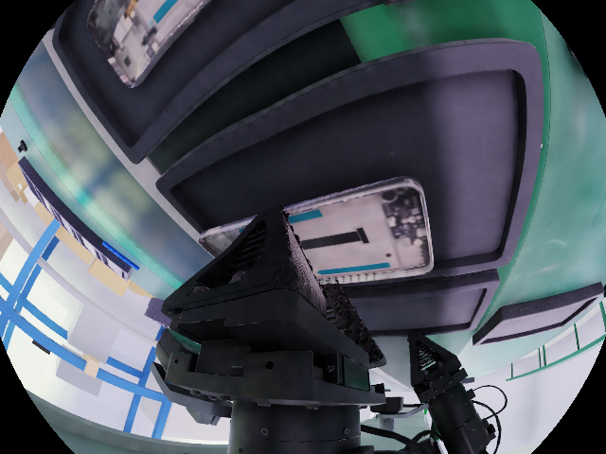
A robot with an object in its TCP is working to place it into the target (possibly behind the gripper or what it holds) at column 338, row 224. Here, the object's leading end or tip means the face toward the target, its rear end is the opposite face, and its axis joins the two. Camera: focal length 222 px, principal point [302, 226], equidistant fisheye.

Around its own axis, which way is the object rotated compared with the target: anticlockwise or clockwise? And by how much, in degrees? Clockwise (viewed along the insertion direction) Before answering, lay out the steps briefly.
Across its leading end, its midline runs from [227, 258] to [428, 226]
Matched to the target, that would run from [225, 257] to [429, 229]
So it's rolled about 2° anticlockwise
=> 2° anticlockwise
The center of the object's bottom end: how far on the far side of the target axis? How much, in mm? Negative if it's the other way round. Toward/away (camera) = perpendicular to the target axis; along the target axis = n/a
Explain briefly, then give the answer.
Leading end at [303, 248], target at [338, 224]
Gap along the axis ≈ 6.9 mm
Pushed straight in, it lands at [305, 240]
Its miss has a component of 23.1 px further from the camera
Scale that way ≈ 0.95 px/mm
Offset = 23.1 / 0.95 = 24.3 mm
=> 24.3
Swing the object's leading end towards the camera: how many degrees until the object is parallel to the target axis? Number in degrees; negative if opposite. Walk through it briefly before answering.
If it were straight, the object would be seen about 56° from end-on
It's seen about 55° from end-on
Its rear end leans 56 - 55 = 1° nearer to the camera, so its leading end points further from the camera
=> 1
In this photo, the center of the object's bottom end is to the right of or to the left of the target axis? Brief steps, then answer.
Leading end at [303, 248], target at [338, 224]
Gap along the axis ≈ 6.9 mm
Pushed straight in, it lands at [305, 240]
Its miss has a component of 28.6 px to the left
Scale that way ≈ 1.5 px/mm
Offset = 28.6 / 1.5 = 19.1 mm
=> Left
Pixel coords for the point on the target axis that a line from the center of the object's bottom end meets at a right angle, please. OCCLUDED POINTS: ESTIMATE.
[337, 232]
